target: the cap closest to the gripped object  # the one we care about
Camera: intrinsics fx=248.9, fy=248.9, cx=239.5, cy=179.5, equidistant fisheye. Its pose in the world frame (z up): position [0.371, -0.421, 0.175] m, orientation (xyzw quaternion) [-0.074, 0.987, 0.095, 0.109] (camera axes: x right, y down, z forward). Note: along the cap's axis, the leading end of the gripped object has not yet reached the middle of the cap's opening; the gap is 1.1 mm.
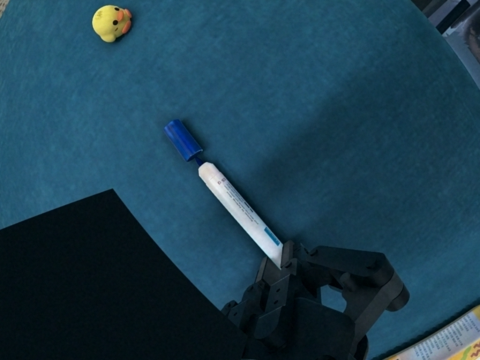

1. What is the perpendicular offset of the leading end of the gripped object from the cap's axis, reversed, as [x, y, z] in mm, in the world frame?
[-0.3, -0.4, 1.9]

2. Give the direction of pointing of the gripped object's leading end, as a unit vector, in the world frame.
[0.76, -0.65, 0.00]

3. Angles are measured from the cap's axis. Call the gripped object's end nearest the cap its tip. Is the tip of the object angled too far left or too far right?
Too far left

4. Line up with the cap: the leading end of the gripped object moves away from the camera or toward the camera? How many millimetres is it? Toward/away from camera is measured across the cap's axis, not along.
Can't tell exactly from this view: probably between 6.0 mm toward and 10.0 mm away. A closer look or another angle would help.
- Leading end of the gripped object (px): (195, 157)
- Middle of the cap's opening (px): (194, 156)
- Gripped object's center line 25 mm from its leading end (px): (217, 183)
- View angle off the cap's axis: 79.1 degrees
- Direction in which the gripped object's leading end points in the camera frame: [-0.65, -0.76, 0.02]
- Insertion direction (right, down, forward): [-0.61, -0.79, 0.00]
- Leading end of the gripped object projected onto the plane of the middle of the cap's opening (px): (194, 156)
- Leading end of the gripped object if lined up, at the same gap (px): (195, 157)
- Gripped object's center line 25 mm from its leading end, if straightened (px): (216, 184)
